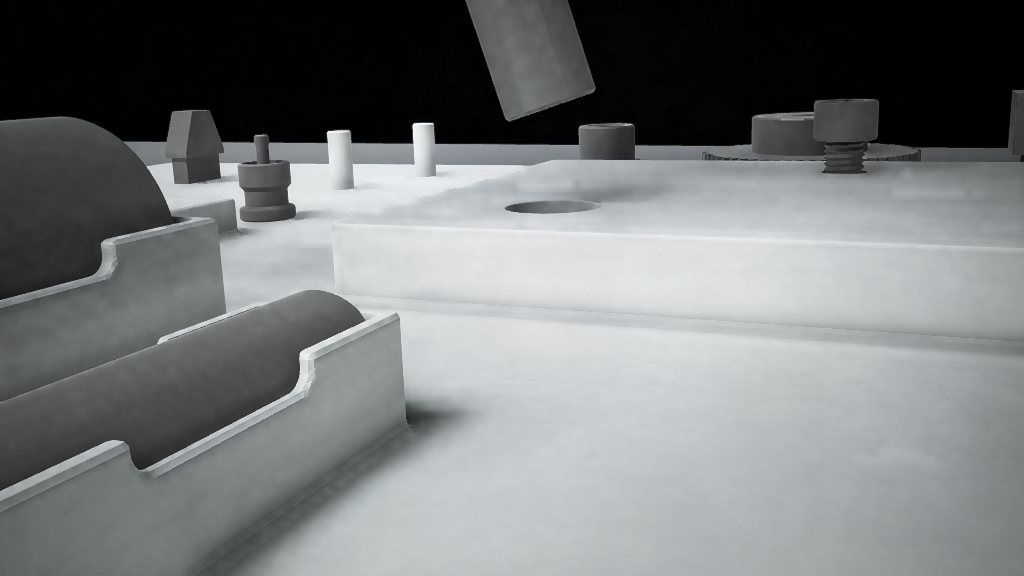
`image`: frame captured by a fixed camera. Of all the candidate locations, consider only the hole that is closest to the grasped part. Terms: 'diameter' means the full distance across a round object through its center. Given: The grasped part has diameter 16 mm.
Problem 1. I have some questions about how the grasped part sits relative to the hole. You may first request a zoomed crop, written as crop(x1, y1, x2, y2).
crop(380, 0, 710, 330)
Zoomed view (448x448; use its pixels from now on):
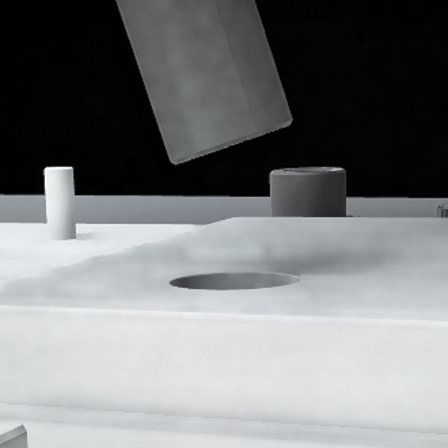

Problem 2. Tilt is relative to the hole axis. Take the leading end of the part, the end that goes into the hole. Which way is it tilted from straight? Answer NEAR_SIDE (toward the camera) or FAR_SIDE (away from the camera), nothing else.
NEAR_SIDE

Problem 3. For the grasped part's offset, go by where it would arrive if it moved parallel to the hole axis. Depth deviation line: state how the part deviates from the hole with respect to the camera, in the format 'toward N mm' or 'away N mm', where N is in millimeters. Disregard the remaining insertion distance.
toward 2.4 mm

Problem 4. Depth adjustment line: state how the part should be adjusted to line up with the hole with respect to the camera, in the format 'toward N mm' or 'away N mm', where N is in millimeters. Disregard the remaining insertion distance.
away 2.4 mm
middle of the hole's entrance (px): (235, 279)
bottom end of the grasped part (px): (232, 144)
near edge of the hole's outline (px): (235, 289)
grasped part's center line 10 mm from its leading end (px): (207, 66)
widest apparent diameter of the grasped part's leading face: 129 px
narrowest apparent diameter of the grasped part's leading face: 1 px
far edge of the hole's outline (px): (234, 271)
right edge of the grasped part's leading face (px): (293, 123)
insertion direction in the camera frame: [0.03, 0.97, 0.22]
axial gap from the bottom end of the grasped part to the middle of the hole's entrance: 17.3 mm
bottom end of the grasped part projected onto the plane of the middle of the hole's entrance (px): (236, 282)
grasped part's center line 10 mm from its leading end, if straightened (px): (230, 62)
